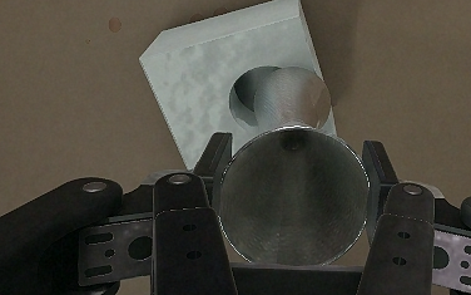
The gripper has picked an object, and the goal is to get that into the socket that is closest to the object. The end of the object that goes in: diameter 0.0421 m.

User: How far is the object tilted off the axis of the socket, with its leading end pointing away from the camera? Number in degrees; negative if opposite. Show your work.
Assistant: Leading end at [292, 104]
50 mm back along its center line: [293, 133]
If it were straight, that would be at [293, 153]
The difference has a component of 19.6 px closer to the camera
At about 1.96 px/mm, that's 19.6 / 1.96 = 10.0 mm
Its back end leans asin(10.0 / 50) = 12° that way, so its leading end points farther from the camera
So: 12
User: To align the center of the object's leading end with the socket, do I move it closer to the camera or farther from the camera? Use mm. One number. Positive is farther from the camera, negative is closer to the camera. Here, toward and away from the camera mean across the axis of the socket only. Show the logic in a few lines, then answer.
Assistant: Leading end at [292, 104], socket at [268, 102]
Gap along the axis ≈ 4.6 mm
Pushed straight in, it lands at [292, 100]
Its miss has a component of 2.4 px closer to the camera
Scale that way ≈ 1.63 px/mm
Offset = 2.4 / 1.63 = 1.5 mm
So: 1.5
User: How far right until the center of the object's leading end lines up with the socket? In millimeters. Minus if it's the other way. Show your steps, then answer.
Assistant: Leading end at [292, 104], socket at [268, 102]
Gap along the axis ≈ 4.6 mm
Pushed straight in, it lands at [292, 100]
Its miss has a component of 23.9 px right
Scale that way ≈ 1.8 px/mm
Offset = 23.9 / 1.8 = 13.3 mm
So: -13.3
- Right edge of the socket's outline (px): [307, 103]
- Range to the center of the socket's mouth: 26.8 cm
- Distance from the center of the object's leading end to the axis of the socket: 13.3 mm
